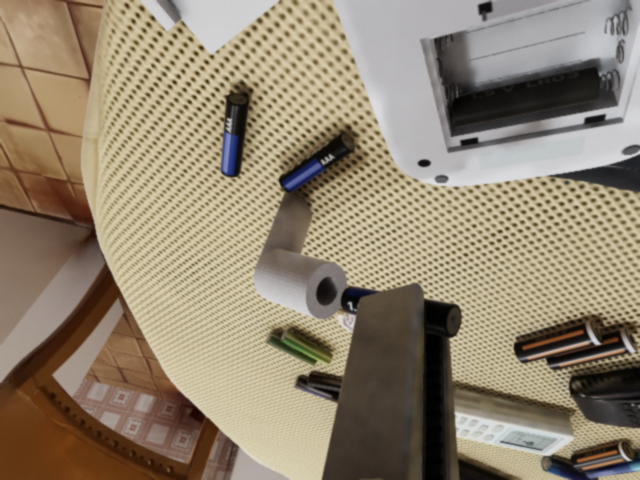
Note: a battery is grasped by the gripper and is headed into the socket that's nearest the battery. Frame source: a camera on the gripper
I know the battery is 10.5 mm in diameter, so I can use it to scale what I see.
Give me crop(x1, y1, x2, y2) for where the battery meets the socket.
crop(250, 230, 360, 340)
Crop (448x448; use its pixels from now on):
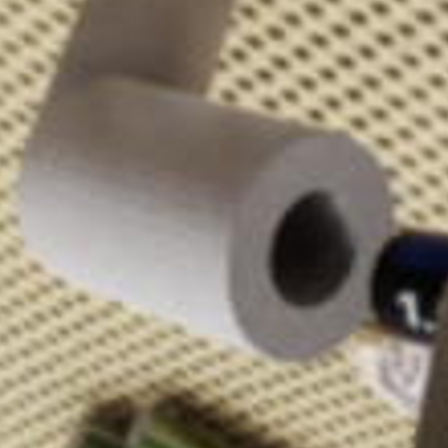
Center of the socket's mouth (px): [315, 249]
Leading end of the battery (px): [403, 283]
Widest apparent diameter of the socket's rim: 123 px
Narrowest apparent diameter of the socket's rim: 84 px
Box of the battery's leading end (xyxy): [364, 226, 441, 340]
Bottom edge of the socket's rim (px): [296, 308]
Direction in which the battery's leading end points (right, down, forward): [-0.70, -0.06, 0.71]
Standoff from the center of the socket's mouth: 20.4 mm
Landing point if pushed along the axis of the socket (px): [255, 235]

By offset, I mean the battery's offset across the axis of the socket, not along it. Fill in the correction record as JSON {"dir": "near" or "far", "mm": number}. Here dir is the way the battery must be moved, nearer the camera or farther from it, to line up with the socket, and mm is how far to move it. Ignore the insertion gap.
{"dir": "far", "mm": 8.8}
